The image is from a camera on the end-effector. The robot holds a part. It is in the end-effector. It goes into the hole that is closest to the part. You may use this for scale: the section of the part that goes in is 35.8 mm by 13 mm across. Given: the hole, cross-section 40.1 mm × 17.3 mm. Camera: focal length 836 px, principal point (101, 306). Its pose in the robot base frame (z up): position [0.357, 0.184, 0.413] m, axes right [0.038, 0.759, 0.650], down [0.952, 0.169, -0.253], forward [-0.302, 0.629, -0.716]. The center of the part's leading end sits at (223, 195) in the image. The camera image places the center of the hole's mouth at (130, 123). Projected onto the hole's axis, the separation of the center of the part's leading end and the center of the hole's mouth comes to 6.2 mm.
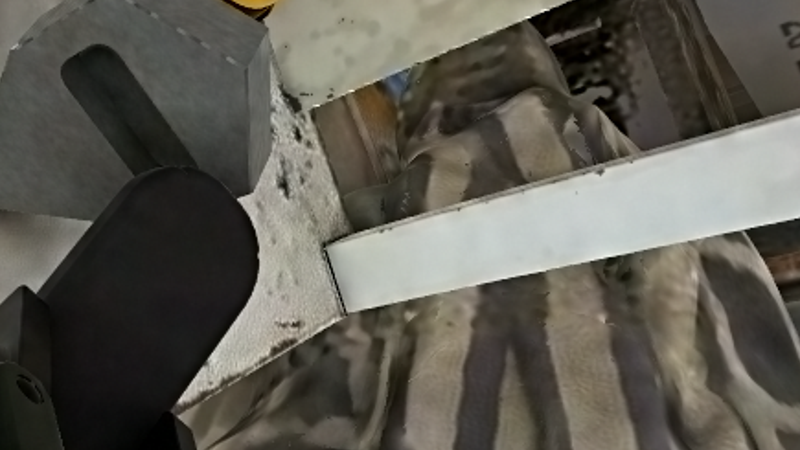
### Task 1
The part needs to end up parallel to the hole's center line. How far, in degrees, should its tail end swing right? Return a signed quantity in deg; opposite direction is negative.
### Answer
8.0
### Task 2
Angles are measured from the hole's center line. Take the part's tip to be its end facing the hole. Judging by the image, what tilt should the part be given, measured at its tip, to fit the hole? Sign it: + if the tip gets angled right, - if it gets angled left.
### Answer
-8.0°
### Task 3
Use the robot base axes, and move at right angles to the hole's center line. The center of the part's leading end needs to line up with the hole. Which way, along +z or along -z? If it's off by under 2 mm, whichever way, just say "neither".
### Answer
-z
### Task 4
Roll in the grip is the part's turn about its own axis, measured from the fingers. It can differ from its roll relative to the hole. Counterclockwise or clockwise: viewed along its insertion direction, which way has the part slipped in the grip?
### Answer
It has slipped clockwise in the grip.
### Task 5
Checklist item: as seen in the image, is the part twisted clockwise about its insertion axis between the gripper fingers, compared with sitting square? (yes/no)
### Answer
Yes
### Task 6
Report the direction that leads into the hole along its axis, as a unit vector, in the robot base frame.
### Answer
[-0.83, 0.56, 0.00]
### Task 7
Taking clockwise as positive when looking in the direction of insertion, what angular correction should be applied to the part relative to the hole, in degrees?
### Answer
3.5°
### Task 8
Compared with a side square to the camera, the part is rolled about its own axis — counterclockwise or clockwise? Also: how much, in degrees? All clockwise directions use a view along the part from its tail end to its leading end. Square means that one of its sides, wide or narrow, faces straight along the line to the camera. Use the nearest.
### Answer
26.2° clockwise
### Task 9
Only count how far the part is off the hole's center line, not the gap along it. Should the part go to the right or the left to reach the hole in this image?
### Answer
The left
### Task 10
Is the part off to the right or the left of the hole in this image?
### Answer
The right
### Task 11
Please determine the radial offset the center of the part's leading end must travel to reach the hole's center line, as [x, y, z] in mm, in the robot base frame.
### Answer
[-13.1, -19.6, -12.0]
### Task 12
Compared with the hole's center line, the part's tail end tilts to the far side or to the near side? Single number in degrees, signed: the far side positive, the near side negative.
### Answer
21.0
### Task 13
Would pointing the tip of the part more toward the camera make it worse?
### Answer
Yes
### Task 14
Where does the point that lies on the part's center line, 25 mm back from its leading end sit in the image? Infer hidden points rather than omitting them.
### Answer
(160, 279)
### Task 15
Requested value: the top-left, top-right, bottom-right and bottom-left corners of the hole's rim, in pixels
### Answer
(51, 68), (105, 36), (207, 178), (151, 199)
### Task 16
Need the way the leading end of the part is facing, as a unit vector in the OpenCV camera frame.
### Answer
[0.59, -0.76, 0.27]
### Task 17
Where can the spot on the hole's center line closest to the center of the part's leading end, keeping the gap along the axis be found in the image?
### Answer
(120, 139)
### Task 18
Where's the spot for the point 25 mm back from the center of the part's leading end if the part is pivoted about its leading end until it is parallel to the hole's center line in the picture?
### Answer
(187, 270)
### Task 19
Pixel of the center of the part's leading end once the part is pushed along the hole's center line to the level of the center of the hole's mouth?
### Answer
(231, 179)
